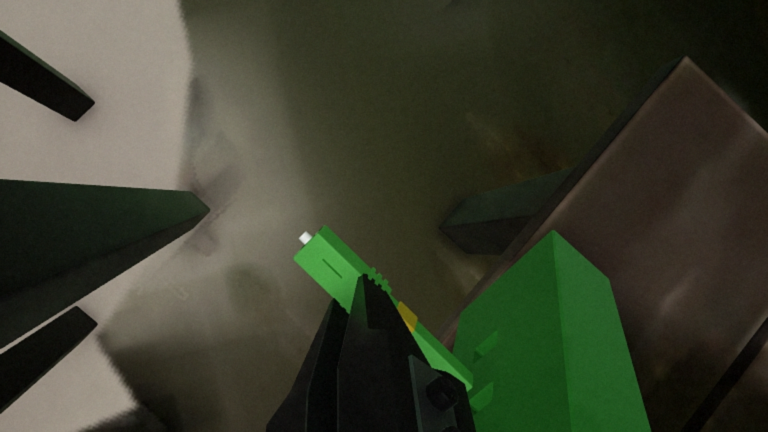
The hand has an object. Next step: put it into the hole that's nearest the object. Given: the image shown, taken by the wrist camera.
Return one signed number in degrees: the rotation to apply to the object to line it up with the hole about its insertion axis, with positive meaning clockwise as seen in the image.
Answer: 5.9

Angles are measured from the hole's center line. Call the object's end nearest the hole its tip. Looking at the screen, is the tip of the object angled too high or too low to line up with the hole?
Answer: Too low

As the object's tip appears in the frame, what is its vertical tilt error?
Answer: Tip tilted down

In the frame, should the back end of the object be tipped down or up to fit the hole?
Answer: down

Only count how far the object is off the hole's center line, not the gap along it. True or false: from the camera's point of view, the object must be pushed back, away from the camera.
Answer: False

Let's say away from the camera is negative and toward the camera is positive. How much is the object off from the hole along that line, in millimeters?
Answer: -2 mm
